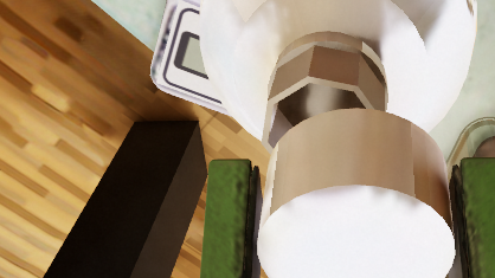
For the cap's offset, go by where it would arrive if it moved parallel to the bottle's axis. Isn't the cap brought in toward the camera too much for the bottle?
Yes
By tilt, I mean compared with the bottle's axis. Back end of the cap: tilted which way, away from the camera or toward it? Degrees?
Away from the camera, 11.7°
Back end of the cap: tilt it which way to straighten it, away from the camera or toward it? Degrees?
Toward the camera, 11.7°
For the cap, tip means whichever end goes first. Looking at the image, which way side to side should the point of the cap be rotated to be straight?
Right
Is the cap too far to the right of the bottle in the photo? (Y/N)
Y
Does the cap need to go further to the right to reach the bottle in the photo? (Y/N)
N
